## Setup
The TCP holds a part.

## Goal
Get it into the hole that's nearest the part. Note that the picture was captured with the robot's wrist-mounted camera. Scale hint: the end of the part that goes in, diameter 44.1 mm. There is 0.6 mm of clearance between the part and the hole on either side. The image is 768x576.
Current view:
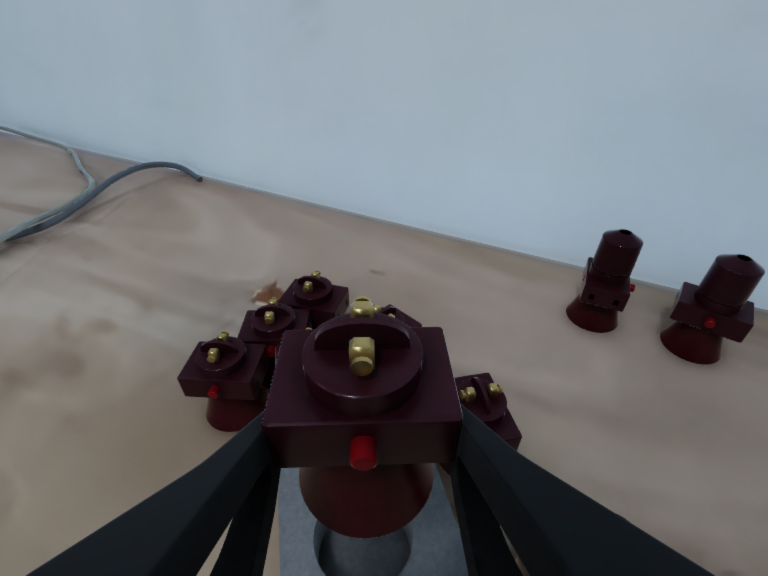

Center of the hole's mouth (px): (363, 532)
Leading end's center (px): (366, 467)
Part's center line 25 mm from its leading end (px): (365, 420)
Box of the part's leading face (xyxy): [299, 411, 433, 539]
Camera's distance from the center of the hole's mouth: 21.8 cm
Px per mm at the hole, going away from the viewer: 2.4
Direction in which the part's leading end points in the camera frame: [-0.01, 0.81, 0.59]
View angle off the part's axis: 30 deg
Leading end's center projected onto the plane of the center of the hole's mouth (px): (370, 556)
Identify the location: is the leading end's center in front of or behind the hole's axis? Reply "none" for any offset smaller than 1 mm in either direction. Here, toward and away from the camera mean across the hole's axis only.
In front
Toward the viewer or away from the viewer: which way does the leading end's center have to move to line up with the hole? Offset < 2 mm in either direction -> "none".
Away
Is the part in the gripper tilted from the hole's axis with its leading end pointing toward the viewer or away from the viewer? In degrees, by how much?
1 deg toward
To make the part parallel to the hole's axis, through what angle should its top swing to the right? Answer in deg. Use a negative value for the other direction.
0
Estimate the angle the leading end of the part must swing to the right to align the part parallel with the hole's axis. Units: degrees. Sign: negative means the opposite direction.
0
